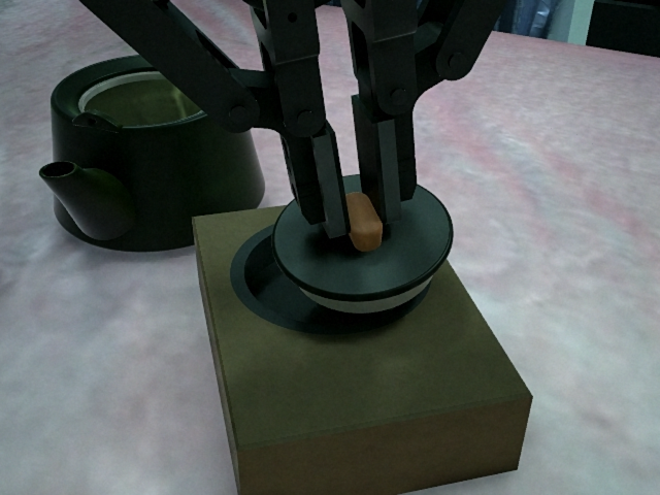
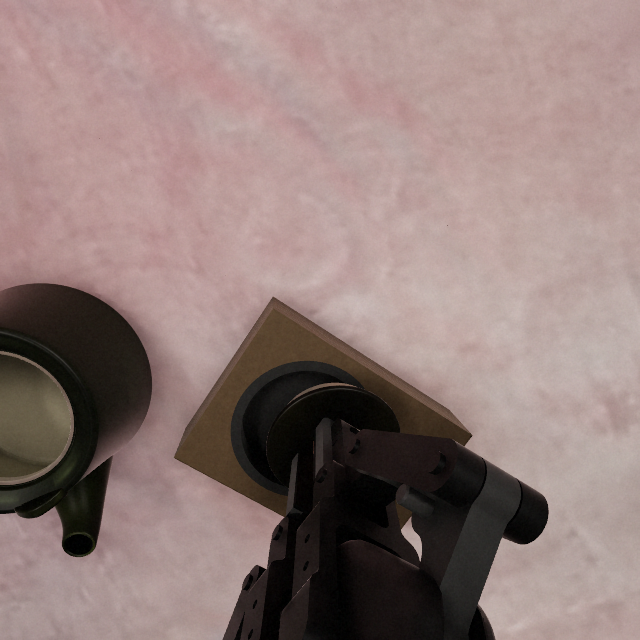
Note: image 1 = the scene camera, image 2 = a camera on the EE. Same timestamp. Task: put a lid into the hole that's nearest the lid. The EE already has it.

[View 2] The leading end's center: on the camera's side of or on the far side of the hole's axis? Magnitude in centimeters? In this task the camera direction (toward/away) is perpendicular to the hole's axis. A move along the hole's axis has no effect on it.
0.2 cm to the camera's side
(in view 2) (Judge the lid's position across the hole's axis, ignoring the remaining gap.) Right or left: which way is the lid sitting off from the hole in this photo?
right
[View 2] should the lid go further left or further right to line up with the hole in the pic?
further left
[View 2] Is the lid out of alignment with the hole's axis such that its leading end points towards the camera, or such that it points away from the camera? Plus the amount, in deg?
10 degrees towards
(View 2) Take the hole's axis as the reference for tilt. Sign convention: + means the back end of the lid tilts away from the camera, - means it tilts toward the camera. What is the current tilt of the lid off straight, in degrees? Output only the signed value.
+10
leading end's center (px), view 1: [364, 259]
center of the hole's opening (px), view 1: [330, 268]
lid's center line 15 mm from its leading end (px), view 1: [361, 226]
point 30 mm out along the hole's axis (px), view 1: [331, 193]
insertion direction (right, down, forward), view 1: [-0.01, 0.82, 0.58]
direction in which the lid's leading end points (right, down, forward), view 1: [0.09, 0.72, 0.69]
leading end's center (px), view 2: [330, 428]
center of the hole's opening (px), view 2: [305, 431]
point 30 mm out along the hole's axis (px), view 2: [310, 463]
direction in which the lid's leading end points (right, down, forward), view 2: [-0.12, -0.39, 0.91]
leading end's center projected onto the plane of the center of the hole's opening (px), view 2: [328, 422]
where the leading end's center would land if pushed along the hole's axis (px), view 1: [363, 275]
